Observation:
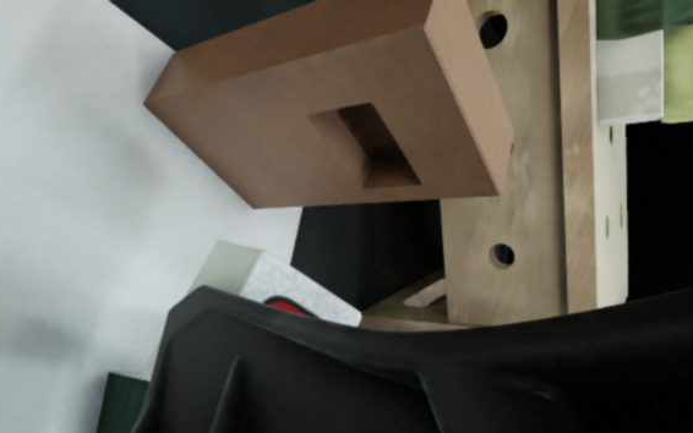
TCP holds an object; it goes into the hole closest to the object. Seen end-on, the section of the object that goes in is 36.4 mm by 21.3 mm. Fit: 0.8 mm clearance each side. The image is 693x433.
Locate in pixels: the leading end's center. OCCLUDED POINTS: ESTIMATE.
[292, 276]
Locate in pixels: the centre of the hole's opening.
[366, 151]
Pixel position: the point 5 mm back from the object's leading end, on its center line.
[283, 293]
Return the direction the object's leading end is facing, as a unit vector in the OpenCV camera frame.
[0.44, -0.87, 0.21]
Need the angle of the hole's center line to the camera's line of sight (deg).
54 degrees
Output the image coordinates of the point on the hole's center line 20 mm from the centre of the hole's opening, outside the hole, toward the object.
[348, 203]
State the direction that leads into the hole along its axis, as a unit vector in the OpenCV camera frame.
[0.32, -0.86, 0.41]
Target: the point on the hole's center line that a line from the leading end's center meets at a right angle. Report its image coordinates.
[315, 299]
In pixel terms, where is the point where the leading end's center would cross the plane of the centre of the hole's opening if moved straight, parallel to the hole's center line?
[350, 120]
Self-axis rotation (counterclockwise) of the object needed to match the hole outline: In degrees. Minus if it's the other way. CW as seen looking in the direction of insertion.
-9
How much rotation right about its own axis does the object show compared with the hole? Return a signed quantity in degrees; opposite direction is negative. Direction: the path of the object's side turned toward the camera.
-9
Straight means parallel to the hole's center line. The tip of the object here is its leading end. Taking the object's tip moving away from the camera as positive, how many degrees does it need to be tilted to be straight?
12°
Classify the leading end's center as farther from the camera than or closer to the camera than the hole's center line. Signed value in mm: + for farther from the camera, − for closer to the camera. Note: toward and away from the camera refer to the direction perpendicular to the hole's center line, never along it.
-11
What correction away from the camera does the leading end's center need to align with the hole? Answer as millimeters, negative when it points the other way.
11
